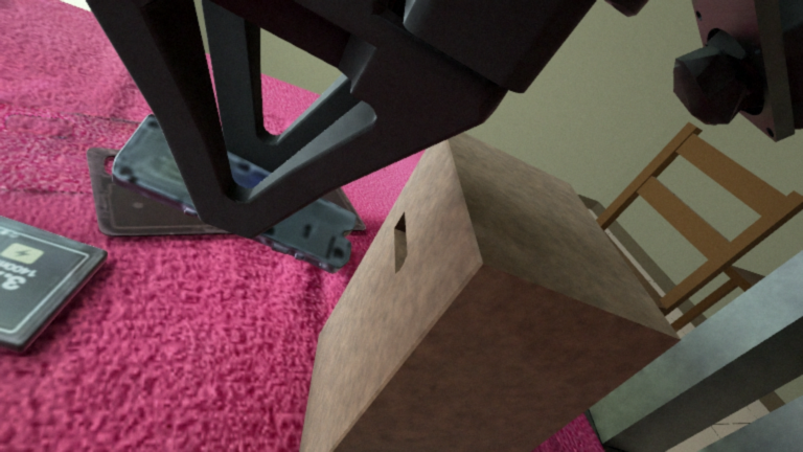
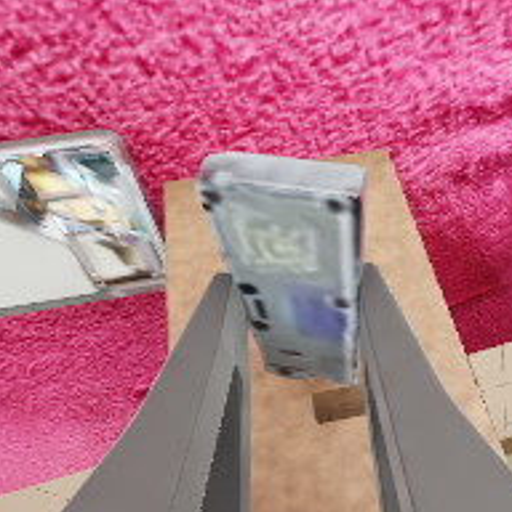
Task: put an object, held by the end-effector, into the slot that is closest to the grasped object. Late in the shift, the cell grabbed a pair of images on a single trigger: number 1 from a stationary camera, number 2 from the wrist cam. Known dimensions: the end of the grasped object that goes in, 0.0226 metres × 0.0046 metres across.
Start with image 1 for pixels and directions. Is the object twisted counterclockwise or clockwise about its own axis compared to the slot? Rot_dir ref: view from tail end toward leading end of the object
Clockwise
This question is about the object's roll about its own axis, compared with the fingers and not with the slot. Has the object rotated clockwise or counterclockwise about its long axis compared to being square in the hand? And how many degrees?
14° clockwise
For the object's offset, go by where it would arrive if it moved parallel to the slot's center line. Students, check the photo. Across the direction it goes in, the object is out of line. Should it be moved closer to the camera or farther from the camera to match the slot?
Farther
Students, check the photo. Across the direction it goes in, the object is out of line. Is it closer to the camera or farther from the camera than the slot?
Closer
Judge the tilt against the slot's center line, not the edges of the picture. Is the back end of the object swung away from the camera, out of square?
No
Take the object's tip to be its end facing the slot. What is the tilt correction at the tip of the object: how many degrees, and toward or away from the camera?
4° toward the camera
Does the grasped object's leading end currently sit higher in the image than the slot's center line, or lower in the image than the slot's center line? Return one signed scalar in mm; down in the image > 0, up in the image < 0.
6.9
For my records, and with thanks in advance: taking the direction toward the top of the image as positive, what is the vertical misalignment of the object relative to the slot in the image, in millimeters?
-6.9 mm
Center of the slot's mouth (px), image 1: x=400, y=241
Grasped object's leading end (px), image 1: x=351, y=245
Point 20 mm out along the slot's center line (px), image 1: x=346, y=221
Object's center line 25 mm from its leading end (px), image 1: x=276, y=212
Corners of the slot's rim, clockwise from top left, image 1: x=404, y=210, x=407, y=258, x=395, y=276, x=394, y=228
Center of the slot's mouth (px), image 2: x=361, y=399
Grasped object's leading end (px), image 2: x=313, y=373
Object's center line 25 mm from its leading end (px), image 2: x=303, y=322
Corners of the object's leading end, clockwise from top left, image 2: x=276, y=358, x=354, y=370, x=351, y=388, x=271, y=376
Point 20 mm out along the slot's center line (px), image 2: x=360, y=360
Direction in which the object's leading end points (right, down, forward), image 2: [0.00, 0.49, 0.87]
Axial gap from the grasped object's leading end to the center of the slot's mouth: 17.2 mm
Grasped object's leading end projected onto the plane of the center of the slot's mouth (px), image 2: x=318, y=406
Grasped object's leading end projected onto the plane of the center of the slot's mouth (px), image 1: x=400, y=263
